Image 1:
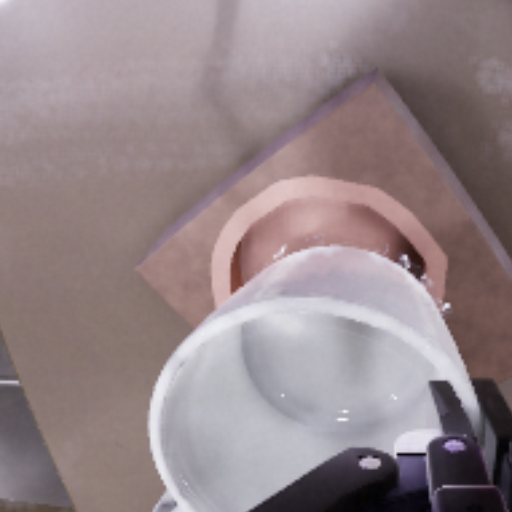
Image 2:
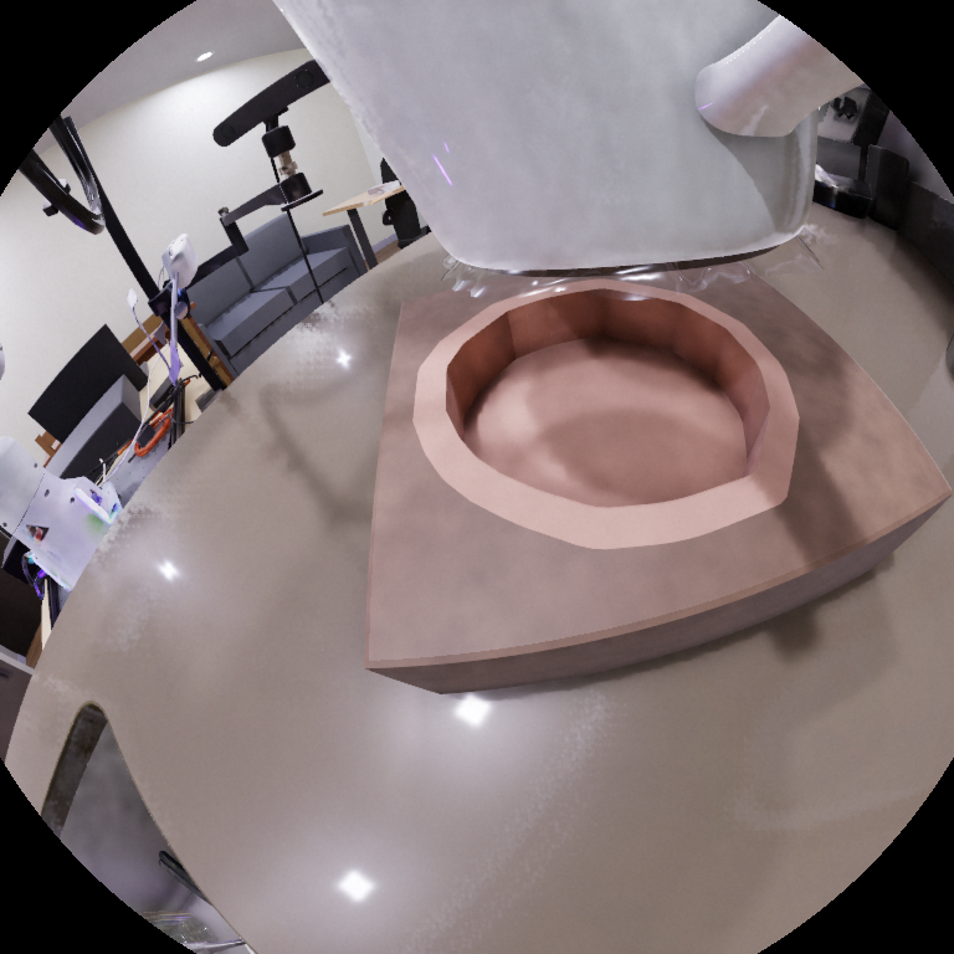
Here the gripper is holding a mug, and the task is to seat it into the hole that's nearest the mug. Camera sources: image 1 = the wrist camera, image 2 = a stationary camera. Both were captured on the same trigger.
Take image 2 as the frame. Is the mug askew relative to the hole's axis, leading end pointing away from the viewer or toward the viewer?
Toward

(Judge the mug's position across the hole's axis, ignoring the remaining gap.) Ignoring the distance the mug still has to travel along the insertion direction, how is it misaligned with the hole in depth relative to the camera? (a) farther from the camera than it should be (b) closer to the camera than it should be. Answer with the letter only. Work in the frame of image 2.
a

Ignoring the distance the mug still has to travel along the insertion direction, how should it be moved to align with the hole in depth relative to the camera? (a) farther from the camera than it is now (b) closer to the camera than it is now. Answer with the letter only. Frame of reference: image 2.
b

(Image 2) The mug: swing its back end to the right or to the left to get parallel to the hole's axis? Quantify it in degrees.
8° right

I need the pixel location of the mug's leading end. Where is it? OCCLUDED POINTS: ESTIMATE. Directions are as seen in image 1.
(340,341)

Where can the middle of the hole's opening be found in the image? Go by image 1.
(326,292)

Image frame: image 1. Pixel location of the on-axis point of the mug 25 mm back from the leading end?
(332,376)

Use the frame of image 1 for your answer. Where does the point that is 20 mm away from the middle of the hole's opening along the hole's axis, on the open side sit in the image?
(321,318)

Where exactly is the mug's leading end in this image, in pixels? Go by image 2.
(626,221)

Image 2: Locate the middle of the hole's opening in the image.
(611,363)

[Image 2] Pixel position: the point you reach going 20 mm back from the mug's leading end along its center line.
(605,130)

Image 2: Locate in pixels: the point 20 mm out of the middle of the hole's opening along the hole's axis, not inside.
(611,288)

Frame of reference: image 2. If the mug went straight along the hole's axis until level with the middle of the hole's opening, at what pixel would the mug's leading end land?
(626,347)

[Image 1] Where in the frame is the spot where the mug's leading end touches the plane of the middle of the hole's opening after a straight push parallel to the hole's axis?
(346,296)

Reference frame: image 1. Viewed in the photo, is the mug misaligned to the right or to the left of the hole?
Right

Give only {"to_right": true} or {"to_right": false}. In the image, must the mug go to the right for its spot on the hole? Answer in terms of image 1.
{"to_right": false}
